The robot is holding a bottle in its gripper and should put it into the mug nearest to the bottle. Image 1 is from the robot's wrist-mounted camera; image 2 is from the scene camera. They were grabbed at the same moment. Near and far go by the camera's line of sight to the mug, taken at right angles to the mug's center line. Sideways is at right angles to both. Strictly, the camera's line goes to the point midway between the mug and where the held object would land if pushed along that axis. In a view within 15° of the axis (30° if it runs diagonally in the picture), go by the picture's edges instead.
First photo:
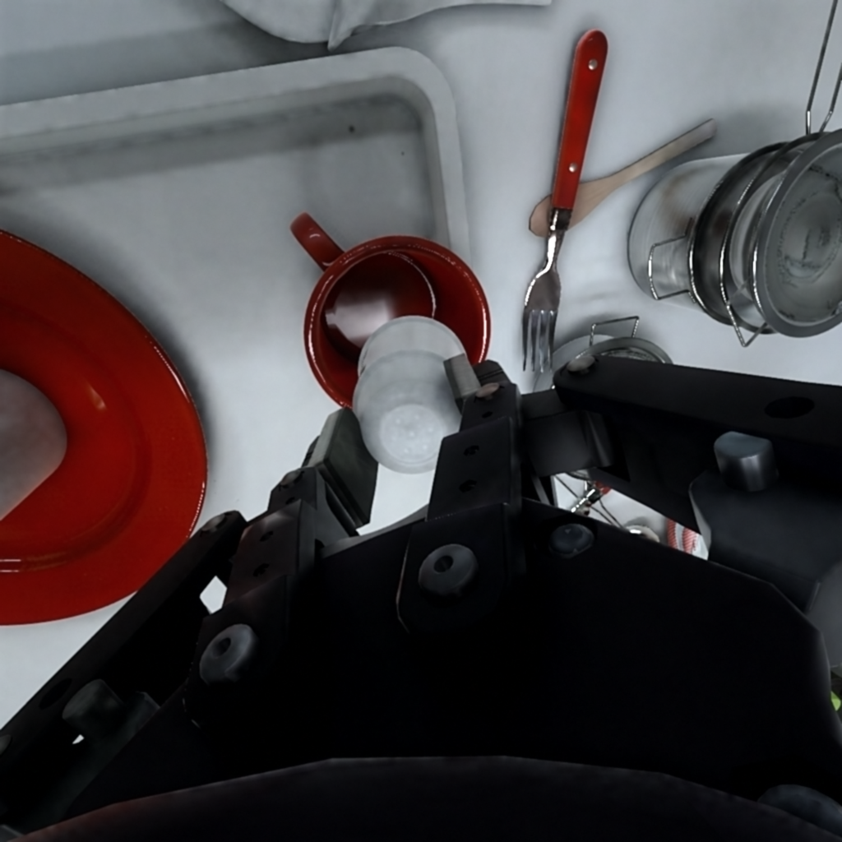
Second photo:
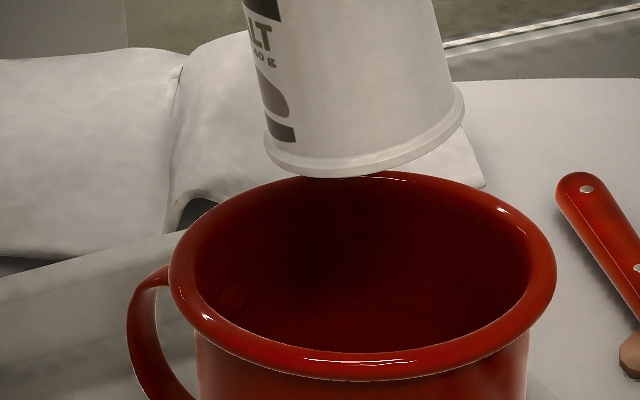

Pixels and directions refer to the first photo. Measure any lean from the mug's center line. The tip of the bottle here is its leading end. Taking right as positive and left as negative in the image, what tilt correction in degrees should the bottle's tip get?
-7°

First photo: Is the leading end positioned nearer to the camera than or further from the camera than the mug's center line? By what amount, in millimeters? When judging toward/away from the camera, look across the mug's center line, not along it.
further, 4.4 mm

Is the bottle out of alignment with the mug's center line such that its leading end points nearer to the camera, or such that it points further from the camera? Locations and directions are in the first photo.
further

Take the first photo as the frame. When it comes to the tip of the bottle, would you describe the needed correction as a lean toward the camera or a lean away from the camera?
Toward

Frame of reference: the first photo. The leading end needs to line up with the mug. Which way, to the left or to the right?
right

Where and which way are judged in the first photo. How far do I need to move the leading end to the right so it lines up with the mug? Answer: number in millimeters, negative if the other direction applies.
3.2
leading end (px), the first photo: [413, 371]
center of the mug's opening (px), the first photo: [402, 337]
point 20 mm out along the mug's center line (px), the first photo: [408, 348]
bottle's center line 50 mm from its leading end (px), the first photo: [412, 410]
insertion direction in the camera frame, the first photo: [-0.18, -0.39, 0.90]
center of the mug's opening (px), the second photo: [363, 257]
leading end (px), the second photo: [364, 127]
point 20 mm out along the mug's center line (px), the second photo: [361, 182]
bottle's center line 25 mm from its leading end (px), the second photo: [341, 27]
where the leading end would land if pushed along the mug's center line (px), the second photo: [368, 268]
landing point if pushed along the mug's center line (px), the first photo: [400, 348]

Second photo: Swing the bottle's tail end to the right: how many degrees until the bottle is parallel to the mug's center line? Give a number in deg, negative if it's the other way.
10
